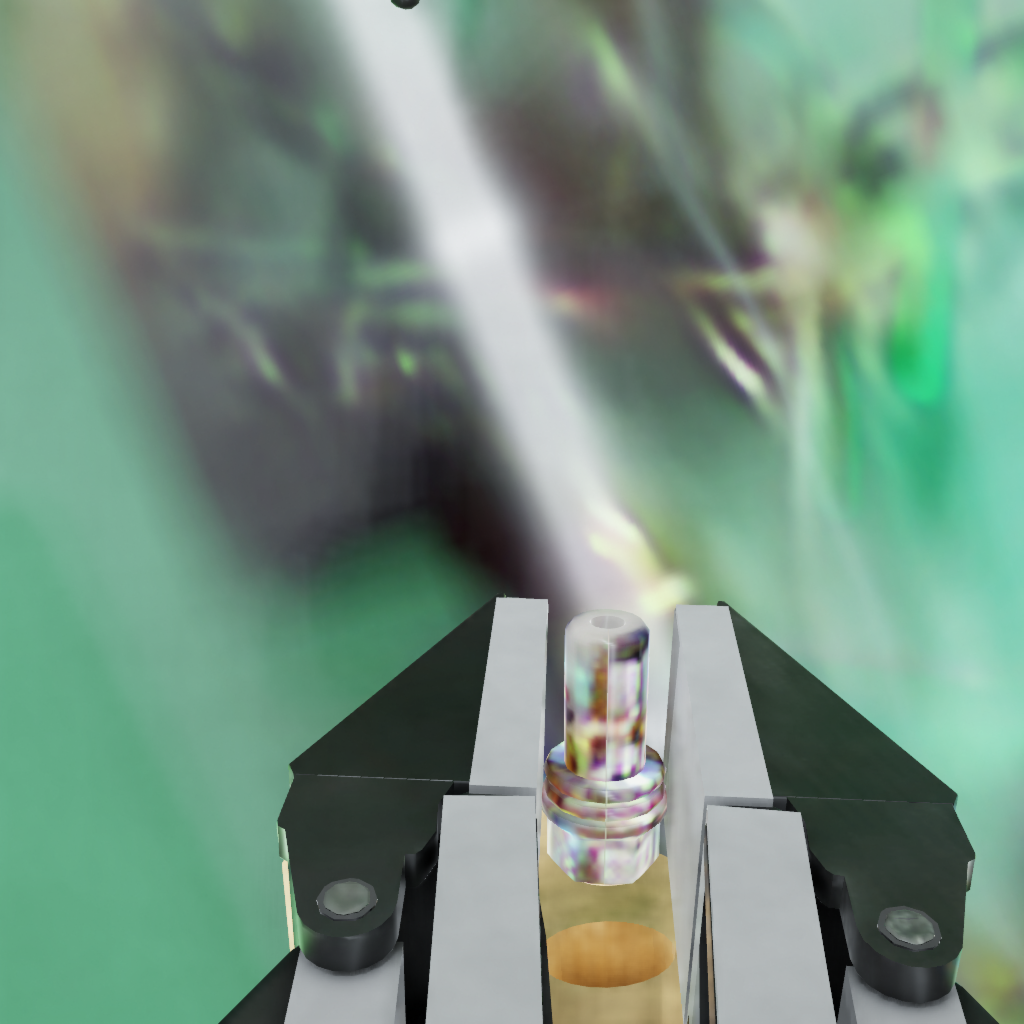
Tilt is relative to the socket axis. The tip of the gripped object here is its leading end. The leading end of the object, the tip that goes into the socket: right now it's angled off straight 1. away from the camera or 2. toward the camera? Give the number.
1
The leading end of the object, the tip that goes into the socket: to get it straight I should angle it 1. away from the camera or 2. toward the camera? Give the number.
2
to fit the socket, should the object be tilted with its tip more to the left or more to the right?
right
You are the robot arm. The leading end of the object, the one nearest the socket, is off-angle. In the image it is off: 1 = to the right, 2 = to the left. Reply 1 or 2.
2
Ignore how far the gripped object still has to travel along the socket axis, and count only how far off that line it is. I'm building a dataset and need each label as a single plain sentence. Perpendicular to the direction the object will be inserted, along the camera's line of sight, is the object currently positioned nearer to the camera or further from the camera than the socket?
It is positioned further from the camera.
